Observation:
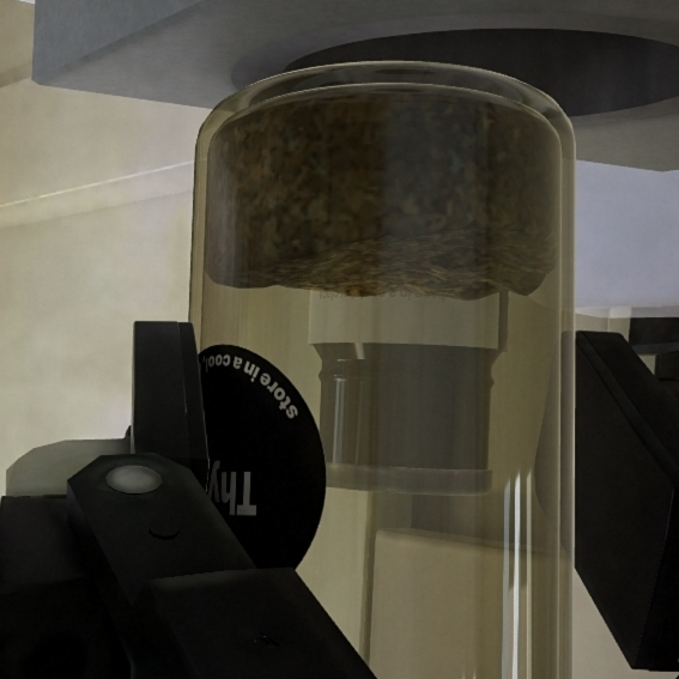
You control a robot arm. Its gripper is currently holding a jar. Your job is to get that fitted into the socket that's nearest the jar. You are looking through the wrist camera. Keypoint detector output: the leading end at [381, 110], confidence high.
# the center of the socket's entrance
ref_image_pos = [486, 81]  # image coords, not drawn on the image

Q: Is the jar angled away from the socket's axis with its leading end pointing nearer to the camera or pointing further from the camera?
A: further
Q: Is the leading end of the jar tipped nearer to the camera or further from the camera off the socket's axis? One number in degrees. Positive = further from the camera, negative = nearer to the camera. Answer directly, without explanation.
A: 6
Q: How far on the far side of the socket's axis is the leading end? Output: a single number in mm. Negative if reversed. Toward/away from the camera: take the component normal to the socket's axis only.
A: 2
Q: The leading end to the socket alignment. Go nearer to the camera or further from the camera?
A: nearer
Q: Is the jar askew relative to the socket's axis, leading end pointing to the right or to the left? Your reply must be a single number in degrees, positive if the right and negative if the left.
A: -1
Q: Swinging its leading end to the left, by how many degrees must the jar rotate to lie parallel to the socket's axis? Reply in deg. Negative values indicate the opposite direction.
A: -1
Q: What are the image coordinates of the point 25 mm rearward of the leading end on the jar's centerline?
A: [376, 320]
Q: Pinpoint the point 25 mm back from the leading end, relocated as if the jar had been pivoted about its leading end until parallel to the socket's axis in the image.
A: [372, 323]
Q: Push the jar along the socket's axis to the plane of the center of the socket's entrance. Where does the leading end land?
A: [382, 86]
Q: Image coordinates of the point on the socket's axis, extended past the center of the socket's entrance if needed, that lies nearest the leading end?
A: [485, 106]
